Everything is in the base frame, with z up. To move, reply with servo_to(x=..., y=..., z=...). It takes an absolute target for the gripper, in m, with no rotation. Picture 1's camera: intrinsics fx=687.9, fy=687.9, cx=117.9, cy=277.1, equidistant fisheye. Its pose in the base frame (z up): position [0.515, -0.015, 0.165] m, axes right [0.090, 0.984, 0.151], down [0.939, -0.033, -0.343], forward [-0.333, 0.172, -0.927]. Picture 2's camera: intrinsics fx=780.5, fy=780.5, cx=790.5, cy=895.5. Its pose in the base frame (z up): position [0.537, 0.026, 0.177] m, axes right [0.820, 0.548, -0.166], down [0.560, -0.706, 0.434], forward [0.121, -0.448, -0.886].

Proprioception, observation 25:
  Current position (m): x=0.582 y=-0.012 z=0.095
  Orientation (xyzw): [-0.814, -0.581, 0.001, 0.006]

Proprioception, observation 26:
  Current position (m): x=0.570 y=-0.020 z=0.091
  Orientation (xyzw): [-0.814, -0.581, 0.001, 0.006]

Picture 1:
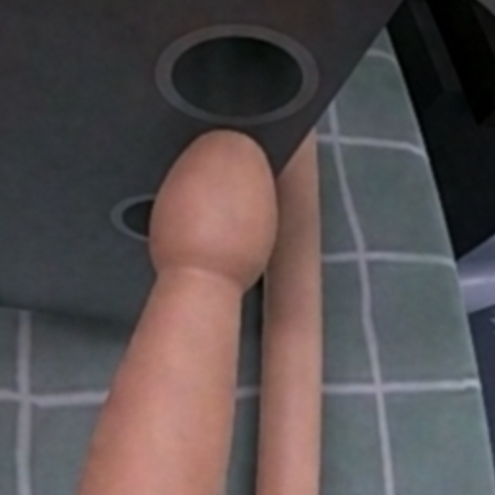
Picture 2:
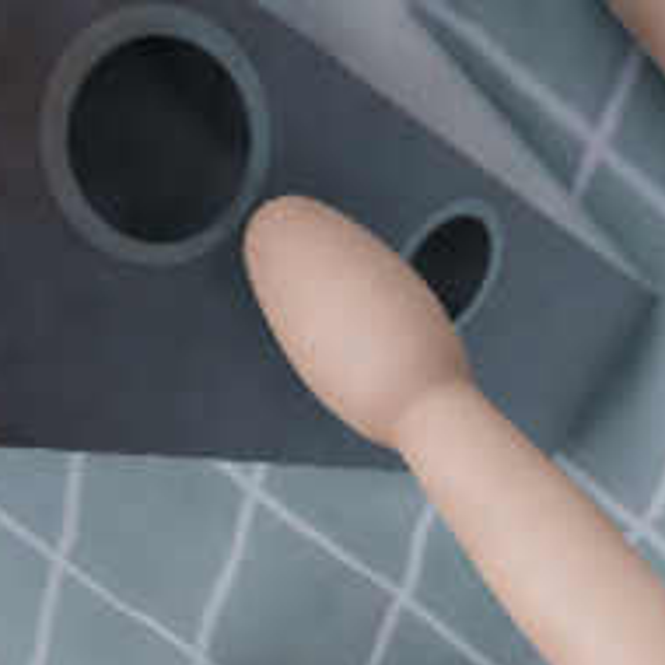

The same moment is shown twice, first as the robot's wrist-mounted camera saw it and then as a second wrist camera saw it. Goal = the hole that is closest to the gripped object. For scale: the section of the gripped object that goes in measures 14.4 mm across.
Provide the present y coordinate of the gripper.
-0.020

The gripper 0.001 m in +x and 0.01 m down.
servo_to(x=0.571, y=-0.020, z=0.081)

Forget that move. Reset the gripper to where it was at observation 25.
servo_to(x=0.582, y=-0.012, z=0.095)
